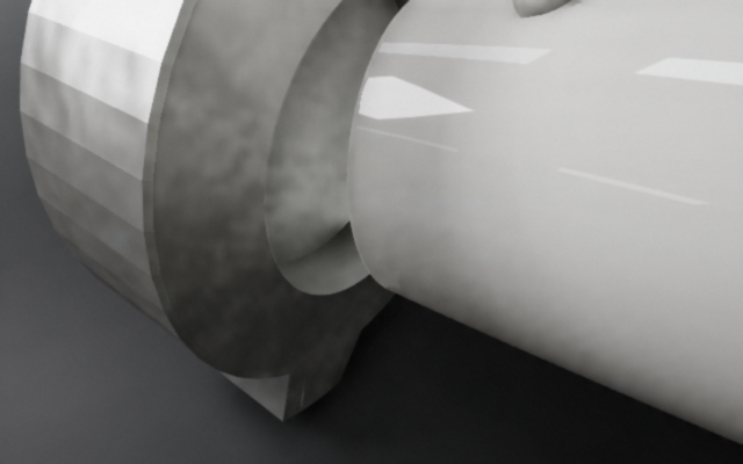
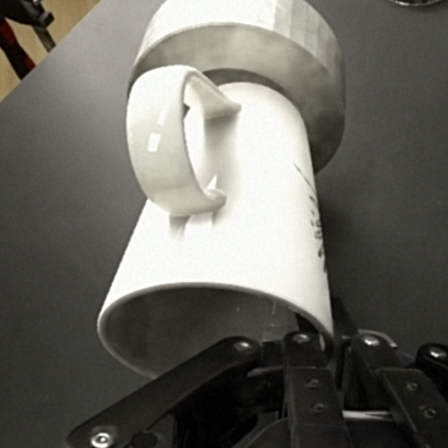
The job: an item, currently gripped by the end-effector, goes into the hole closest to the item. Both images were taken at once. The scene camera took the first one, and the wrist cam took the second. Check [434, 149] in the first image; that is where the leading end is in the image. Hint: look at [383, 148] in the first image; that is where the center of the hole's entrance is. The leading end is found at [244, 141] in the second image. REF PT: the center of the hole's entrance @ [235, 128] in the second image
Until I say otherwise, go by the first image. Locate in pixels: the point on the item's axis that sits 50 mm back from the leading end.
[680, 186]
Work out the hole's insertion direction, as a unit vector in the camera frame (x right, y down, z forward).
[-0.81, -0.39, 0.45]
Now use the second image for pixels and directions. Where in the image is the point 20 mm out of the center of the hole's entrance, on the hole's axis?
[231, 155]
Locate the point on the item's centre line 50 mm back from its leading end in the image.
[236, 204]
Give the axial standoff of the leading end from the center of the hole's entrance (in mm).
10.0 mm
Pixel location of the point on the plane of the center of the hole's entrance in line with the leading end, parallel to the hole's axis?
[246, 128]
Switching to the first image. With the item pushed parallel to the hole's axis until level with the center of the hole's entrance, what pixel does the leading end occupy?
[398, 137]
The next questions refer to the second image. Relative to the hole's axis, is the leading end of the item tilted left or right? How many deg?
Left, 0.3°
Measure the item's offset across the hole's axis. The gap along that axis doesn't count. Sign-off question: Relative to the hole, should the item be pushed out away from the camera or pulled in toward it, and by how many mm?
Out away from the camera, 1.5 mm
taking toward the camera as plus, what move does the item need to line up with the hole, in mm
-1.5 mm
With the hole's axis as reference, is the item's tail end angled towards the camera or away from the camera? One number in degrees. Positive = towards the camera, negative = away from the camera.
10.9
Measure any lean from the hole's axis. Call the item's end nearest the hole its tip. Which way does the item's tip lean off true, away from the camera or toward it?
Away
